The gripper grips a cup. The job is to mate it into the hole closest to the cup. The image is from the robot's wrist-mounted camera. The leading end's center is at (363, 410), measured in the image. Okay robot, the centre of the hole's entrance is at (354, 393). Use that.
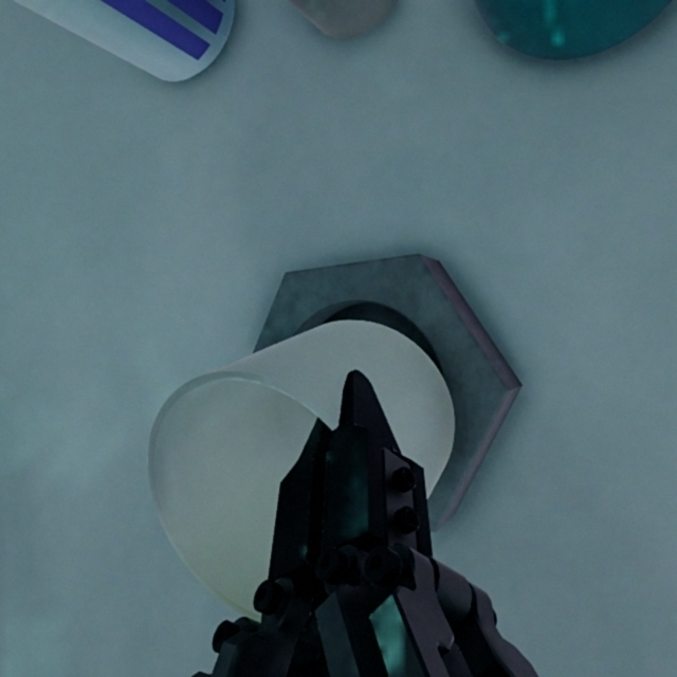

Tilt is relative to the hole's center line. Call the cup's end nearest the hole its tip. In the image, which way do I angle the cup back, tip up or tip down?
Tip down
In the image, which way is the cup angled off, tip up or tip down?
Tip up
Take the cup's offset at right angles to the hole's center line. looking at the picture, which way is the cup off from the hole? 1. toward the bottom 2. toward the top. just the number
1
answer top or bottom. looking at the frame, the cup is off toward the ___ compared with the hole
bottom
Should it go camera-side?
No.
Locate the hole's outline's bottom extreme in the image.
(376, 486)
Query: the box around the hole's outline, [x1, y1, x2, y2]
[277, 300, 445, 487]
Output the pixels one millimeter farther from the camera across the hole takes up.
2.1
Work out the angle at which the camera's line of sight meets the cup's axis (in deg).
33°
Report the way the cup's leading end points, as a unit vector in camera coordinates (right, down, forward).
[0.44, -0.25, 0.86]
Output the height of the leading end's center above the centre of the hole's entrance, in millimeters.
9.7 mm
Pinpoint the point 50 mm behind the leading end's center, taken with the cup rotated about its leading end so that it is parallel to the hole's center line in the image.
(296, 428)
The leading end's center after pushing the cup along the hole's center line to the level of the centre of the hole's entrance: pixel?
(373, 407)
